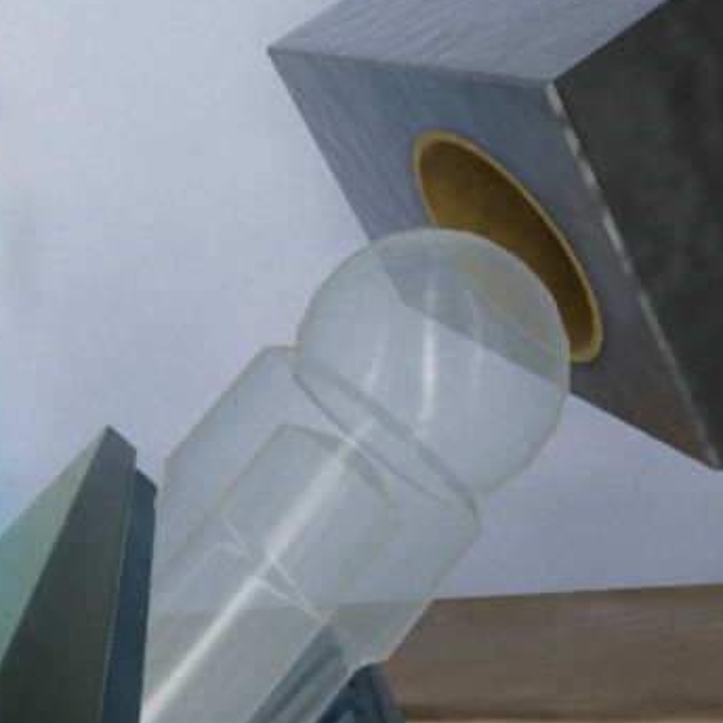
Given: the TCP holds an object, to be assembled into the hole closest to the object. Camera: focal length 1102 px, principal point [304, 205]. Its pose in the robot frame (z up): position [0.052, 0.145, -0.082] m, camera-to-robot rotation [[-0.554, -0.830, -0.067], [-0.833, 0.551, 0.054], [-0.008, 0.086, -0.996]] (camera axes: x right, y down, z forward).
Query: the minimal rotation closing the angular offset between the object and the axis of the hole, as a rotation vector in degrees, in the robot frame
[-2, 4, -12]

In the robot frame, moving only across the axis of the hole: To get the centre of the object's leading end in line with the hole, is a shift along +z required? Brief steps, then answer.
Move down in the image ≈ -1.8 mm, along [-0.98, -0.06, 0.21]
Move farther from the camera ≈ 5.3 mm, along [-0.22, 0.29, -0.93]
z: -1.8 × 0.21 + 5.3 × -0.93 = -5.3 mm
Final answer: No

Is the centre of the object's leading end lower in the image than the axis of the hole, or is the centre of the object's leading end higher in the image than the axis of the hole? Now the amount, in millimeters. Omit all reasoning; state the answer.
1.8 mm lower

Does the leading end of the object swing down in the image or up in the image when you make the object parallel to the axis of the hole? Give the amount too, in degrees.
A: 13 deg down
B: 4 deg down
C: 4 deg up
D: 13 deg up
A

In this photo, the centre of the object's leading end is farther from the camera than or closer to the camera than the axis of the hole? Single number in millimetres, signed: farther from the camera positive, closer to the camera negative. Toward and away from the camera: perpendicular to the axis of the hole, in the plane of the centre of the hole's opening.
-5.3

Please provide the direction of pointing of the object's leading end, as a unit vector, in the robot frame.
[0.22, -0.92, -0.32]

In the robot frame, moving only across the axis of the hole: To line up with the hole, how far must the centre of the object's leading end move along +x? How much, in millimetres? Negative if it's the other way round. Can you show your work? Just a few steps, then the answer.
Move down in the image ≈ -1.8 mm, along [-0.98, -0.06, 0.21]
Move farther from the camera ≈ 5.3 mm, along [-0.22, 0.29, -0.93]
x: -1.8 × -0.98 + 5.3 × -0.22 = 0.6 mm
Final answer: +0.6

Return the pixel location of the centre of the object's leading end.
[511, 265]

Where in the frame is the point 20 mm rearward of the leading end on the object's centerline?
[368, 440]

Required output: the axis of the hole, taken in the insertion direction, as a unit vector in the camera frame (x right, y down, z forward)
[0.80, -0.55, 0.24]

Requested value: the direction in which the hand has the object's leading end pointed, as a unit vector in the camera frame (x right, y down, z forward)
[0.65, -0.72, 0.25]

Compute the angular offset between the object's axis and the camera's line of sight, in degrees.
71

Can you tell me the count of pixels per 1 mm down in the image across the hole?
10.8

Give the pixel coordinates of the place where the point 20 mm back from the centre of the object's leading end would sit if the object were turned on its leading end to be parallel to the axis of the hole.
[331, 400]

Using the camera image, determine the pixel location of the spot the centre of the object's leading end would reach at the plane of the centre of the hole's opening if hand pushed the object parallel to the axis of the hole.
[530, 250]
